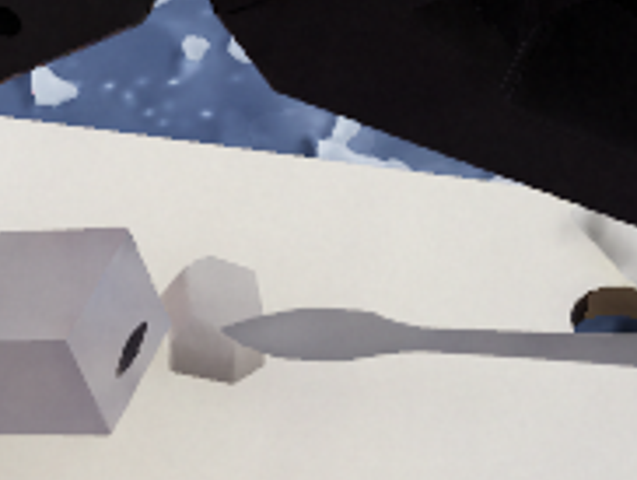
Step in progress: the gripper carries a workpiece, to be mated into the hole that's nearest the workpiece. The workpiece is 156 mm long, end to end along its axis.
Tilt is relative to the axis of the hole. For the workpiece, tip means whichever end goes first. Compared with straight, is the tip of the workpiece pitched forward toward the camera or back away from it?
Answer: The tip is pitched forward toward the camera.

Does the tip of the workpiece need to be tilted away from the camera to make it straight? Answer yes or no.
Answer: yes

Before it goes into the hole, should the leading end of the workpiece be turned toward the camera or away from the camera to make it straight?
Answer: away

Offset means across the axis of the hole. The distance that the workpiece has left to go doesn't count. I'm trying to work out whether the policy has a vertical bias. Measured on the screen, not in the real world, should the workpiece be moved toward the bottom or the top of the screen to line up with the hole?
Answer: Bottom

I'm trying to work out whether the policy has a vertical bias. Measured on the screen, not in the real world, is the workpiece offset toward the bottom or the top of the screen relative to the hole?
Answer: Top

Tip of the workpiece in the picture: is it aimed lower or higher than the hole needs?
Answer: higher

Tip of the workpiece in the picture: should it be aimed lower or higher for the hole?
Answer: lower

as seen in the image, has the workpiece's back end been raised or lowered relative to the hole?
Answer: it's been lowered.
